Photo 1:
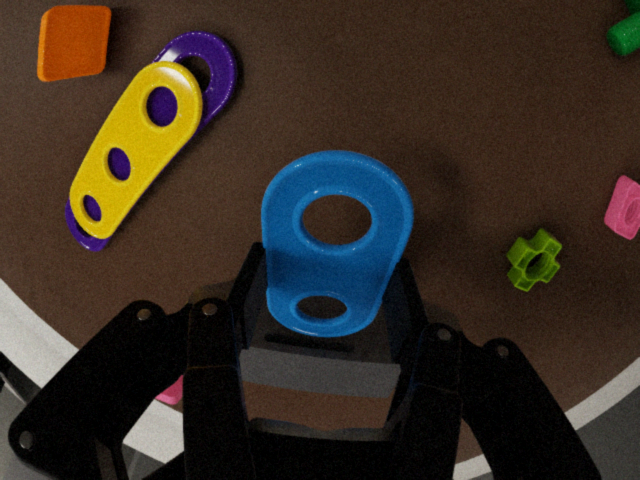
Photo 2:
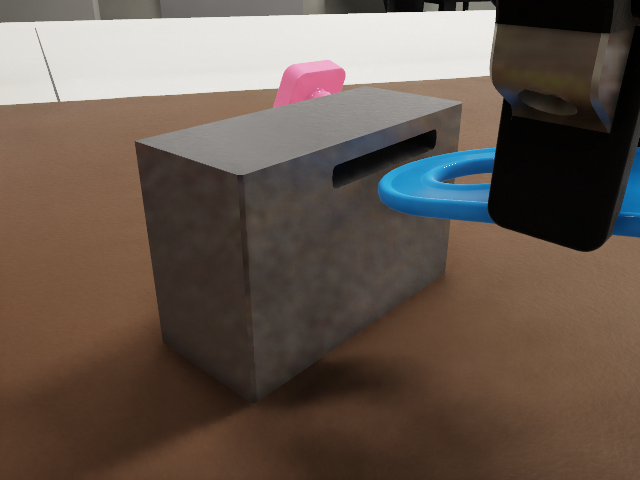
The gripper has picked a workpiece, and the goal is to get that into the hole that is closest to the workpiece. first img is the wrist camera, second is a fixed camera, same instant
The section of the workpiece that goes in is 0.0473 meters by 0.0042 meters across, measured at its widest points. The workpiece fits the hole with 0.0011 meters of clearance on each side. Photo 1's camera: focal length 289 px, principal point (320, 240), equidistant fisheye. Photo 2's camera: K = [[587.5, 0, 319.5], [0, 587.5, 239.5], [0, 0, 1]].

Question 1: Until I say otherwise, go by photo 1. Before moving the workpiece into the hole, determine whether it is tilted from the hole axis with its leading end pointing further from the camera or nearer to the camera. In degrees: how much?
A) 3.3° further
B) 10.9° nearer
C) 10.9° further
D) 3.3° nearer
C
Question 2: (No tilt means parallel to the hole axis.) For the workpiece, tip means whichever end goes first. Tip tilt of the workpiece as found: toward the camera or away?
As found, the tip is tilted 10.9° away from the camera.
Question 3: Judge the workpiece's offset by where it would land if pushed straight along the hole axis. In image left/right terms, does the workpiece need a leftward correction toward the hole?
Yes
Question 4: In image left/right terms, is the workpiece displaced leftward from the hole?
No
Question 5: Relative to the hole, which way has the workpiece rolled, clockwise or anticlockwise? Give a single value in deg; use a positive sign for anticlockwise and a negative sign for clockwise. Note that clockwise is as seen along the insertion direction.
+0.7
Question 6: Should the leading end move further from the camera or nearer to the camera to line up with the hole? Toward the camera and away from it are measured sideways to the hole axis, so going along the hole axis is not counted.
nearer
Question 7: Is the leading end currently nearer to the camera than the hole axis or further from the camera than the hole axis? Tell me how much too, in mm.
further, 4 mm
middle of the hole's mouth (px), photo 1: (309, 343)
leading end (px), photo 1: (317, 334)
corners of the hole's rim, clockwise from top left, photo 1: (266, 332), (354, 344), (354, 353), (263, 340)
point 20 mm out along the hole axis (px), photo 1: (313, 319)
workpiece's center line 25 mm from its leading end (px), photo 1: (321, 309)
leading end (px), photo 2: (395, 174)
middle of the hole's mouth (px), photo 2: (389, 156)
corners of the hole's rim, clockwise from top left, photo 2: (332, 166), (437, 128), (435, 148), (332, 190)
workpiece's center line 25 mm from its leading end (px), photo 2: (479, 177)
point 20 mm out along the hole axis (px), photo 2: (452, 171)
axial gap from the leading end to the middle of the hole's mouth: 5 mm
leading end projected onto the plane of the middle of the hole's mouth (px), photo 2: (381, 170)
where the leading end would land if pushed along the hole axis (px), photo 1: (316, 339)
